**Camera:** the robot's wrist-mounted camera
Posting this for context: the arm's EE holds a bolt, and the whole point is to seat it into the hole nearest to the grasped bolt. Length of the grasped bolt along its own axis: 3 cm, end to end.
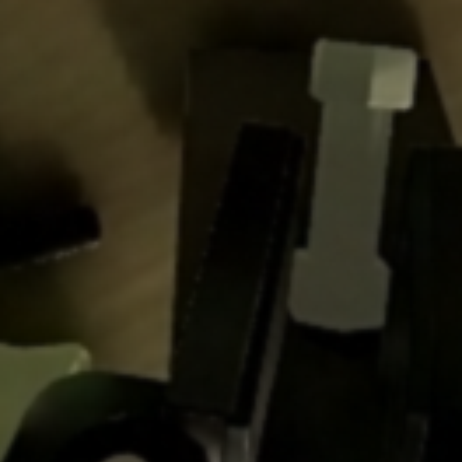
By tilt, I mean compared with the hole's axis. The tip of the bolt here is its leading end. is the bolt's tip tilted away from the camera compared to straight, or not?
no
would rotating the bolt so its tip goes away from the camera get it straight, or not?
yes
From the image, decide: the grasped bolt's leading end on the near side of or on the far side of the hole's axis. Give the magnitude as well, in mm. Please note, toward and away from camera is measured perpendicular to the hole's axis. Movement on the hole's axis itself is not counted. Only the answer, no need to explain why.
3.6 mm to the near side
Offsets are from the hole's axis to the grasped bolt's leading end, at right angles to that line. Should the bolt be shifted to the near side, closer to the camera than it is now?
No
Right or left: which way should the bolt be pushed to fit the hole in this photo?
It should be pushed to the right.
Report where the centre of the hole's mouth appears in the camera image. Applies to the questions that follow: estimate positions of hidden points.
[347, 318]
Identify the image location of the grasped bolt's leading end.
[334, 317]
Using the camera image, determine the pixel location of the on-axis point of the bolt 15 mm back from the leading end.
[350, 180]
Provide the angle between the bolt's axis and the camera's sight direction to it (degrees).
75
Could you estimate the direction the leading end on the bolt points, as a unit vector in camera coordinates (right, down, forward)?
[-0.11, 0.99, 0.01]
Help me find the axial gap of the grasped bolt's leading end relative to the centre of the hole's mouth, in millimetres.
3.3
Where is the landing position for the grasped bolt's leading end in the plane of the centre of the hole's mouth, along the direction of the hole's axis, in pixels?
[331, 339]
